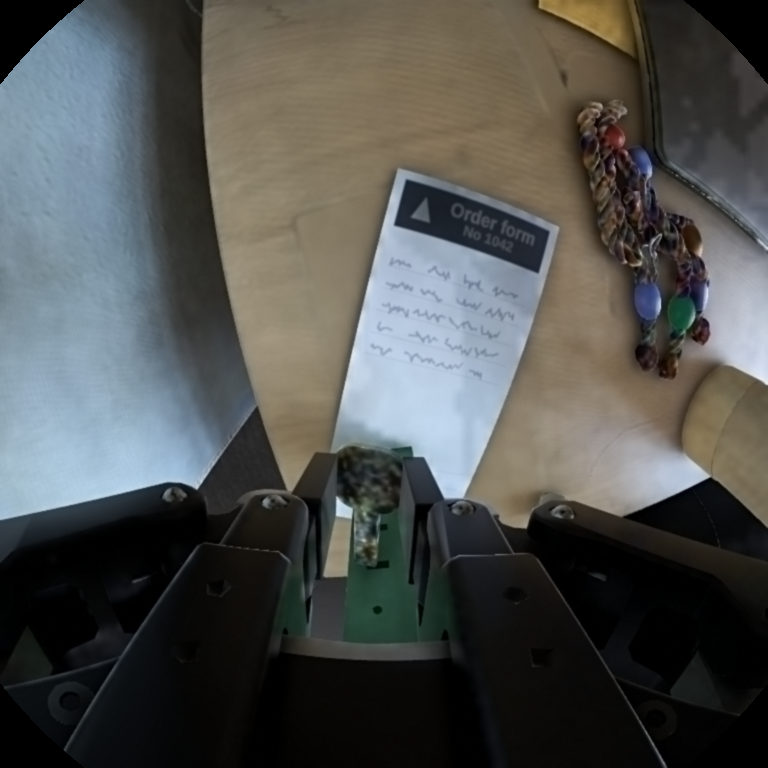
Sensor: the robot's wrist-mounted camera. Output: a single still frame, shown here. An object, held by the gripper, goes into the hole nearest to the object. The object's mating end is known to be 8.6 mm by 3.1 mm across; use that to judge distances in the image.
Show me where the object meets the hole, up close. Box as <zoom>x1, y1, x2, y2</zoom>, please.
<zoom>300, 470, 400, 570</zoom>
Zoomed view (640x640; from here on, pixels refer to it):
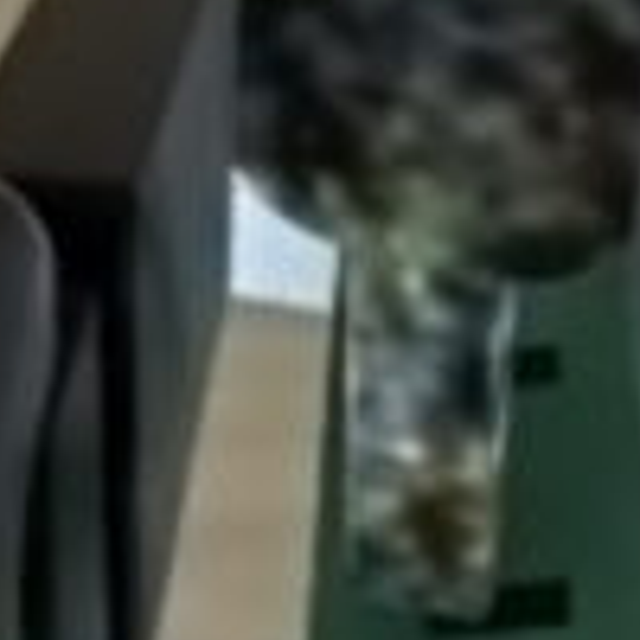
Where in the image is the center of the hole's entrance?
(493, 608)
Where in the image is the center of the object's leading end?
(421, 590)
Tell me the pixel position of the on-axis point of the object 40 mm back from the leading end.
(442, 82)
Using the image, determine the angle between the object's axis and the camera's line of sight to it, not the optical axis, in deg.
39°
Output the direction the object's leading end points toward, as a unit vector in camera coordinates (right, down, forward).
[-0.06, 0.93, 0.35]
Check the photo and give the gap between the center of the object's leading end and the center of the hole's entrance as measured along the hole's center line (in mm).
2.7 mm
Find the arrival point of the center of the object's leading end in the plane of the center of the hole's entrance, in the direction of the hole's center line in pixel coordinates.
(429, 616)
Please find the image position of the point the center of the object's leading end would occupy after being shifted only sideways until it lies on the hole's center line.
(487, 582)
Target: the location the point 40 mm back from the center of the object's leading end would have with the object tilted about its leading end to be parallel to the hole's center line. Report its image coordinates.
(287, 88)
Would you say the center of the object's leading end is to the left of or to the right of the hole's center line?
Left
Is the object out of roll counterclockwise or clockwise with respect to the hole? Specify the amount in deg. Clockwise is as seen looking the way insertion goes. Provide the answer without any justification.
Clockwise, 15°
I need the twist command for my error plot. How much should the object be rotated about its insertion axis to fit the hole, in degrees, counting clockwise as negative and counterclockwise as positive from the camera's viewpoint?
15°
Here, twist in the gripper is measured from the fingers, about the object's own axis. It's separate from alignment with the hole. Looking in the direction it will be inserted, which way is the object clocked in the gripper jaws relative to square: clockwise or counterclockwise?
Clockwise
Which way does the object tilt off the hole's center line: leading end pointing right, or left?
Left
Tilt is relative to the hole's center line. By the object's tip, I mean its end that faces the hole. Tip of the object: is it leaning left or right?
Left.
